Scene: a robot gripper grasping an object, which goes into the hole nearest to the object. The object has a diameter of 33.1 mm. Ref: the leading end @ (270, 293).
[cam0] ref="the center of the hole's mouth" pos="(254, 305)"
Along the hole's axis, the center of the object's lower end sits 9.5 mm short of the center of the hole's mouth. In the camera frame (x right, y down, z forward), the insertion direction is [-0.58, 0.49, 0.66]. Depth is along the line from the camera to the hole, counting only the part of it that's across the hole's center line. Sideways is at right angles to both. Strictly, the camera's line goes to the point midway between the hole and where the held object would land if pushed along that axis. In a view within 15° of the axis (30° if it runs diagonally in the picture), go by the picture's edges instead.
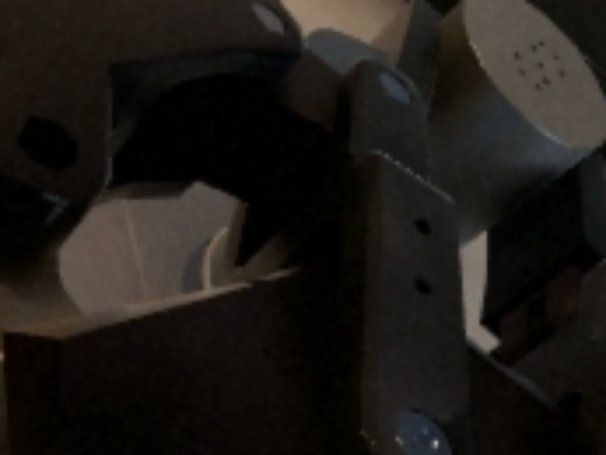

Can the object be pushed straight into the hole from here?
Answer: Not yet. Shift the object 3 mm away from the viewer. Then guide it straight in.

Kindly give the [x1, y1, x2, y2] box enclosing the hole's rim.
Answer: [181, 234, 322, 380]

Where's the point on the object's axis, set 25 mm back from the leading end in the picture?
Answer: (340, 234)

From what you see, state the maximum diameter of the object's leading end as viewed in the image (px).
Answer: 158

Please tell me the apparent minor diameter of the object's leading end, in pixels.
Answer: 113

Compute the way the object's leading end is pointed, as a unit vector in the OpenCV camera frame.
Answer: [-0.58, 0.49, 0.65]

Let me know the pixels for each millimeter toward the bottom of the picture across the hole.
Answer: 4.6

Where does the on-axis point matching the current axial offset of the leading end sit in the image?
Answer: (277, 285)

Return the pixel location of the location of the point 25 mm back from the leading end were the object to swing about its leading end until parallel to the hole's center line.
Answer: (339, 235)

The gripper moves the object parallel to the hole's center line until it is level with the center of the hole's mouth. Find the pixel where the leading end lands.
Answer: (247, 313)
